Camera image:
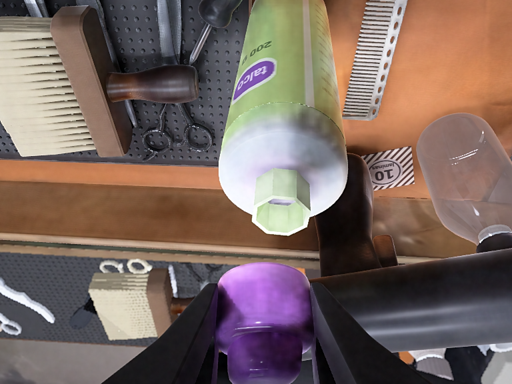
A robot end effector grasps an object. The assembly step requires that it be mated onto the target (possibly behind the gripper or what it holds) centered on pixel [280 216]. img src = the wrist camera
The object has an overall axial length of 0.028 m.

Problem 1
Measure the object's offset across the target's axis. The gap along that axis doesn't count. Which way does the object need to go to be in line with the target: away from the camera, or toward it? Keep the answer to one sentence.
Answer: It needs to go away from the camera.
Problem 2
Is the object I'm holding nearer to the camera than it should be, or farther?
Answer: It's nearer than it should be.
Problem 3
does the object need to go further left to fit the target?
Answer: no
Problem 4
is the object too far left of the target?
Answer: yes
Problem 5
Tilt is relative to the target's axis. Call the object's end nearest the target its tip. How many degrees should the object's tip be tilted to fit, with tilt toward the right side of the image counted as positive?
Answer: 5°
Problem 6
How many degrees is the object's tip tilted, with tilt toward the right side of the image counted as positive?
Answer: -5°
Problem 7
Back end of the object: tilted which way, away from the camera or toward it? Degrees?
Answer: Away from the camera, 4°
